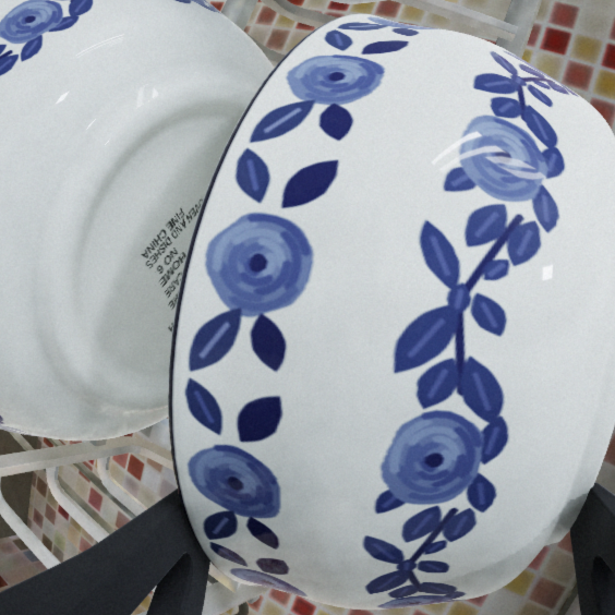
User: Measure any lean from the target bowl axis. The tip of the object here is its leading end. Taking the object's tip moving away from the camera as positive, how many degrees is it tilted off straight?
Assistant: -3°

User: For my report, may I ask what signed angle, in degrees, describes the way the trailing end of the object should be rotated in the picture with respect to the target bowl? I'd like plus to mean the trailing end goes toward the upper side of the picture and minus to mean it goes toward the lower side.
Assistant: -10°

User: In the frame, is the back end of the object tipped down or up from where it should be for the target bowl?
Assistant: up

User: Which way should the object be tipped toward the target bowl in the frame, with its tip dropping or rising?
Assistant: rising

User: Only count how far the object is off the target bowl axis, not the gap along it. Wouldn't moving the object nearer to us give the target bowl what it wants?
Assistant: Yes

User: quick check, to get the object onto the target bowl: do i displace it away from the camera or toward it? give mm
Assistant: toward the camera, 27 mm

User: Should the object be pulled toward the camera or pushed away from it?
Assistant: pulled
